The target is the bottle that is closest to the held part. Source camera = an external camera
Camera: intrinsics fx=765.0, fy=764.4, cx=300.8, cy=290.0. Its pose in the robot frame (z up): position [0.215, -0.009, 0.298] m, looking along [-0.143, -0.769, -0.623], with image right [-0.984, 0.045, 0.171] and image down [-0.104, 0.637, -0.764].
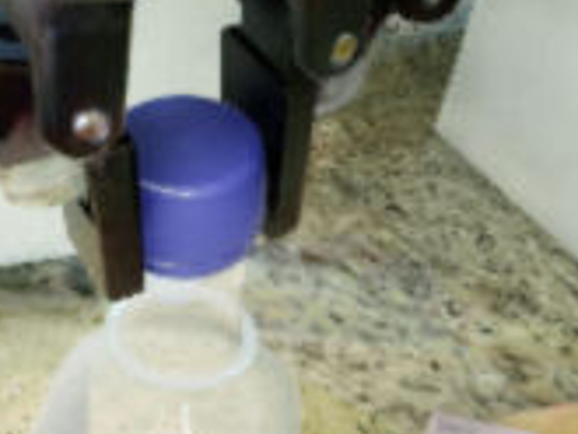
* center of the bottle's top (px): (189, 265)
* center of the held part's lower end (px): (186, 226)
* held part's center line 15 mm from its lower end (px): (183, 167)
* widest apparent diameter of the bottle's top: 115 px
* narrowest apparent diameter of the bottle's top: 70 px
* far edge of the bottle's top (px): (192, 231)
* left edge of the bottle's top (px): (130, 259)
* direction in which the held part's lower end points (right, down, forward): [-0.08, 0.65, 0.75]
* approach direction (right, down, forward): [-0.17, 0.76, 0.62]
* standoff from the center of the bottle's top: 0.008 m
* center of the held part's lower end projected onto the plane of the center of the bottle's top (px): (183, 260)
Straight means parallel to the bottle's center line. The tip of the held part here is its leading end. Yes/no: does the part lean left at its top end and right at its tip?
yes
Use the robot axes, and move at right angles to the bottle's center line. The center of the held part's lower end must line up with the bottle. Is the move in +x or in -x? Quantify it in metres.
0.001 m -x
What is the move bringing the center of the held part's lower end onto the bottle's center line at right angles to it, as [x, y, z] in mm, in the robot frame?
[-1.3, 1.2, 0.0]
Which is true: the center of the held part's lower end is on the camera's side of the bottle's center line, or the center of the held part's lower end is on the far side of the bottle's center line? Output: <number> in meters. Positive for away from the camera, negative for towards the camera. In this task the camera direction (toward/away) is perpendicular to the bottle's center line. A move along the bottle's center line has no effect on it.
0.001
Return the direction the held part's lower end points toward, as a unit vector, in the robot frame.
[-0.10, -0.17, -0.98]
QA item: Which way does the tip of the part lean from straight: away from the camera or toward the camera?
The tip leans 10° away from the camera.
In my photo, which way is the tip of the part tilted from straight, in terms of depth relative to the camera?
Away from the camera
